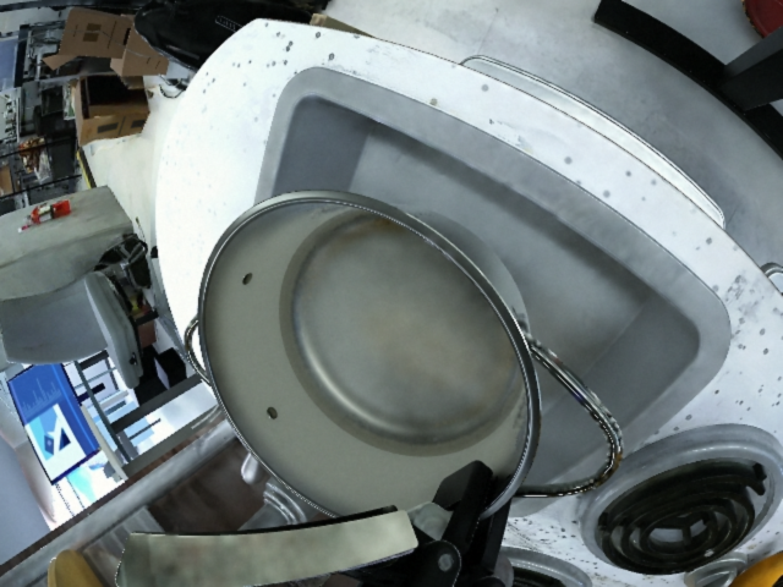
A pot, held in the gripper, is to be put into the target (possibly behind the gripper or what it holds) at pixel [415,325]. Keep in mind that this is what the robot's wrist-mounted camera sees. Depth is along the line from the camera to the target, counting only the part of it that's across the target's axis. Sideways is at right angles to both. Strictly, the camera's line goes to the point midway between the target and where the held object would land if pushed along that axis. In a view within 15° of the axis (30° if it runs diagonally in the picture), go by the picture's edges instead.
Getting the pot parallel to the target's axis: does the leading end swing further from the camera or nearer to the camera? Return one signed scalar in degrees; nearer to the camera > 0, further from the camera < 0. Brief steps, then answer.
If it were straight, the pot would be seen about 41° from end-on
It's seen about 32° from end-on
Its back end leans 41 - 32 = 9° nearer to the camera, so its leading end points further from the camera
=> 9
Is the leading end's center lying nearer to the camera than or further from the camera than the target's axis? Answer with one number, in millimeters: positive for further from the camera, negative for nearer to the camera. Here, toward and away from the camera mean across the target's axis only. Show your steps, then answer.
Leading end at [399, 334], target at [415, 325]
Gap along the axis ≈ 12.3 mm
Pushed straight in, it lands at [412, 323]
Its miss has a component of 0.8 px further from the camera
Scale that way ≈ 1.62 px/mm
Offset = 0.8 / 1.62 = 0.5 mm
=> 0.5
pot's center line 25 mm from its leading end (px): [375, 357]
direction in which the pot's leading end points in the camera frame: [0.41, -0.26, 0.87]
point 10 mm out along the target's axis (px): [405, 334]
